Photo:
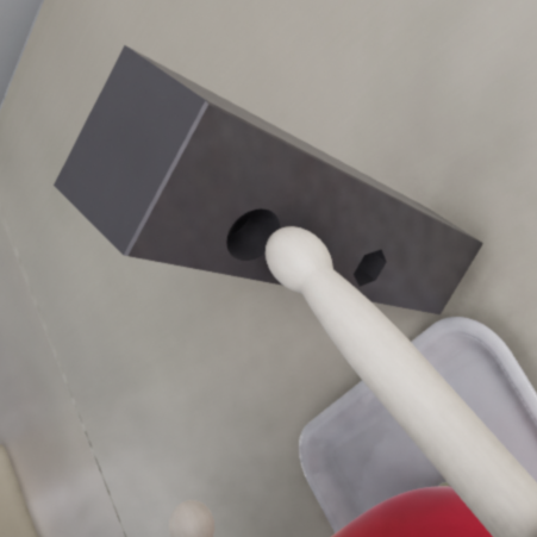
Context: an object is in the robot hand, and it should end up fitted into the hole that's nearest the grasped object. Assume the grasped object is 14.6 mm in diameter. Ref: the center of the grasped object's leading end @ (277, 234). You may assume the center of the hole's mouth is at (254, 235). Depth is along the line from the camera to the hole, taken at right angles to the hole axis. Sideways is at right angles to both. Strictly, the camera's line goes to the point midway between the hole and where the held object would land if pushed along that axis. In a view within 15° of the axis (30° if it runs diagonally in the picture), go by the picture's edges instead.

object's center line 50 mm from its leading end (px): (398, 374)
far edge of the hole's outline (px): (271, 248)
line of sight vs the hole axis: 45°
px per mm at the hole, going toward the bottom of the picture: 3.9
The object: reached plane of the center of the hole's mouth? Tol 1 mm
no
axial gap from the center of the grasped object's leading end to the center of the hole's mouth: 0.0058 m
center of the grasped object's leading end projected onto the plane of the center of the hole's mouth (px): (264, 224)
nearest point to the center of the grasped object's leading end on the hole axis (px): (267, 245)
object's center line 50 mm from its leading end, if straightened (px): (412, 341)
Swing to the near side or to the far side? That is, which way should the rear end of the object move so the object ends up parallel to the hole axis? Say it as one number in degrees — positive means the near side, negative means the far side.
9
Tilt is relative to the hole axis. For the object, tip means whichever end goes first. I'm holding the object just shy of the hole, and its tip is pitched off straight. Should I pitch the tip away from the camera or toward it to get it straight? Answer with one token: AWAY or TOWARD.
AWAY
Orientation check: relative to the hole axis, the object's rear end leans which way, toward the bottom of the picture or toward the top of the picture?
down
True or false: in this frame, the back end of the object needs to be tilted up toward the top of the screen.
True
